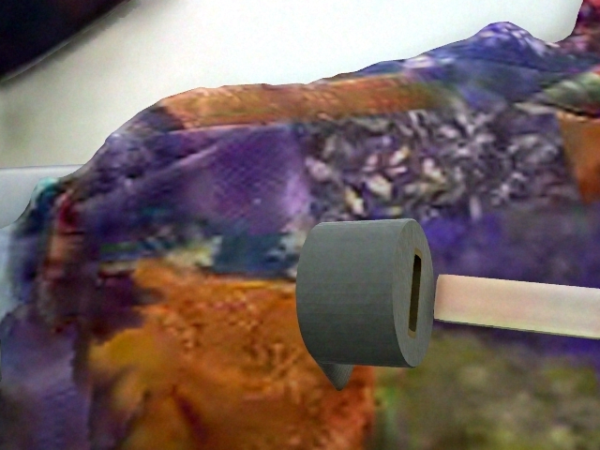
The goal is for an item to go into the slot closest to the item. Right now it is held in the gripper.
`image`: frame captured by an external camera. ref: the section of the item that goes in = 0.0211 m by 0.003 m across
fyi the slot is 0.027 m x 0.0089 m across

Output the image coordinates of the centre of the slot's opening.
(415, 292)

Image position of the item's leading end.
(434, 296)

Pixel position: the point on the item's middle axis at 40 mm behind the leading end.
(550, 308)

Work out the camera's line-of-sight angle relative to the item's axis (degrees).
84 degrees

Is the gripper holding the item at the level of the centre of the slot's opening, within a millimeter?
Yes

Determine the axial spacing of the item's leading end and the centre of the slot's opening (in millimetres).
1.0 mm

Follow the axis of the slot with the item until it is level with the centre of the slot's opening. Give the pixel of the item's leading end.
(431, 296)

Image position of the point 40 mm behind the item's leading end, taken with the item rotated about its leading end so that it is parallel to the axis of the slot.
(550, 297)

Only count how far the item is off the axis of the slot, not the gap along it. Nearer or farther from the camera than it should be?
farther

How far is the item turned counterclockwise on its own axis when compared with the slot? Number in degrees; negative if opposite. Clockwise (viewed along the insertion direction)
-20

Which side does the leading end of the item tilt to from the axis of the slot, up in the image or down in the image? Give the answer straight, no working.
Up

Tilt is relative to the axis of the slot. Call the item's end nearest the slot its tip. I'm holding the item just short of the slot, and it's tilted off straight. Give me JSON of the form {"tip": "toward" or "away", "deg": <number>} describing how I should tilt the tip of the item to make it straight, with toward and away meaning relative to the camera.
{"tip": "away", "deg": 9}

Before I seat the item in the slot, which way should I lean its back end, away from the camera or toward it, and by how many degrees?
Toward the camera, by 9 degrees.

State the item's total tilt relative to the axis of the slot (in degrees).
10 degrees
